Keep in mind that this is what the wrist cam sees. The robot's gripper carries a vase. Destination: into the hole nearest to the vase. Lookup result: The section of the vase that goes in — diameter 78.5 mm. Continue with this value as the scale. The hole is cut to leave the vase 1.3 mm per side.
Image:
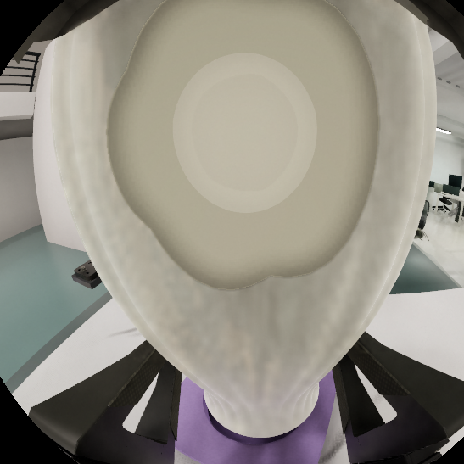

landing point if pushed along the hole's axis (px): (261, 396)
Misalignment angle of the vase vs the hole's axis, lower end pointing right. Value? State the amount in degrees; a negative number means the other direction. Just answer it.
1
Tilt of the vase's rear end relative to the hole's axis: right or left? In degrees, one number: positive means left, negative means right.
1
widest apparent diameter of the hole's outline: 107 px
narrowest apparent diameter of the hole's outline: 87 px
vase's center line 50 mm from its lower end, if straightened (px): (259, 345)
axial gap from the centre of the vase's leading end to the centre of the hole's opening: 20.2 mm
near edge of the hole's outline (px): (259, 444)
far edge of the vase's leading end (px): (257, 342)
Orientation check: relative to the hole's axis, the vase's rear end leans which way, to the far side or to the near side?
near side
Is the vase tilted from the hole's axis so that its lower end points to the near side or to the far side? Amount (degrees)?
far side, 4°
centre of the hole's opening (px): (255, 396)
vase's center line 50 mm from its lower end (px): (258, 350)
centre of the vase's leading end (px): (261, 385)
